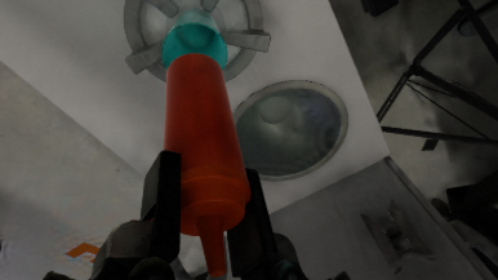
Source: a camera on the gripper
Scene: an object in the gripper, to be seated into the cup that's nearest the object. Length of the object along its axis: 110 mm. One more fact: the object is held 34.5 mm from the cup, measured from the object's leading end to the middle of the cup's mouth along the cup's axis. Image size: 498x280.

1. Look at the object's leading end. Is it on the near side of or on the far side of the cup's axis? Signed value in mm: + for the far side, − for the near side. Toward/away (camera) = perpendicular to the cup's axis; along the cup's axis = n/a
0
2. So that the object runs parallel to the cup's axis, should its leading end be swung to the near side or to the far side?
far side
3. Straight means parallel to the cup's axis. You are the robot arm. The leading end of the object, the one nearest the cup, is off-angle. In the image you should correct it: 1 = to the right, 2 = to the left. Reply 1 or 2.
1
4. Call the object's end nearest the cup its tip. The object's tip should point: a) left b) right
b
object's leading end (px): (195, 75)
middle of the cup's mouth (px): (195, 55)
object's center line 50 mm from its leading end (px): (195, 137)
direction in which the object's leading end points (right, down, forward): [-0.11, -0.68, 0.73]
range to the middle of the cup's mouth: 20.2 cm
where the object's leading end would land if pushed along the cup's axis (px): (195, 55)
